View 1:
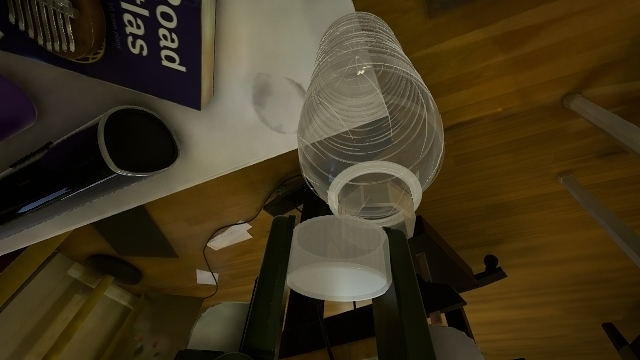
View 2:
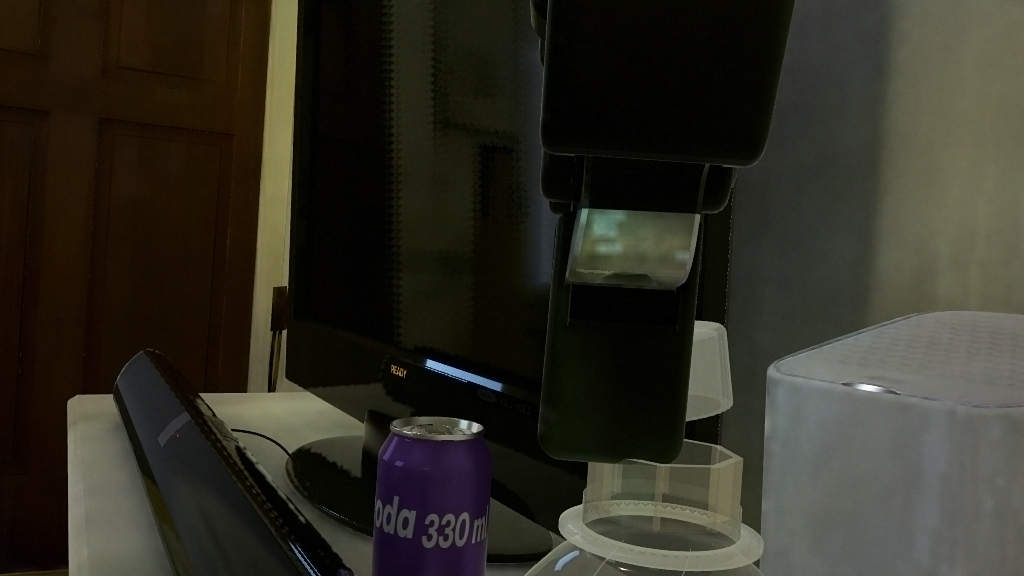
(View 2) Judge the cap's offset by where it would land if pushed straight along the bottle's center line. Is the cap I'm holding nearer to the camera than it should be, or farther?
It's farther than it should be.
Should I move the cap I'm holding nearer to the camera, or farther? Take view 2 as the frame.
I should move it nearer.
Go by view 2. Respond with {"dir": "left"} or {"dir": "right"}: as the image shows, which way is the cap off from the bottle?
{"dir": "left"}
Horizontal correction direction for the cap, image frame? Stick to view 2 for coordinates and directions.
right
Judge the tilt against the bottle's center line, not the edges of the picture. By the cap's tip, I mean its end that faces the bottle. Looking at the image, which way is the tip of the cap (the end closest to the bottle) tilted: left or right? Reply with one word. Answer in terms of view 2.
right
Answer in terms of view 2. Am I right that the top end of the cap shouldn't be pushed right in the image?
No
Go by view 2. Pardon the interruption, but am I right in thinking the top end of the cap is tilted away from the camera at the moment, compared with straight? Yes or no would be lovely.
No
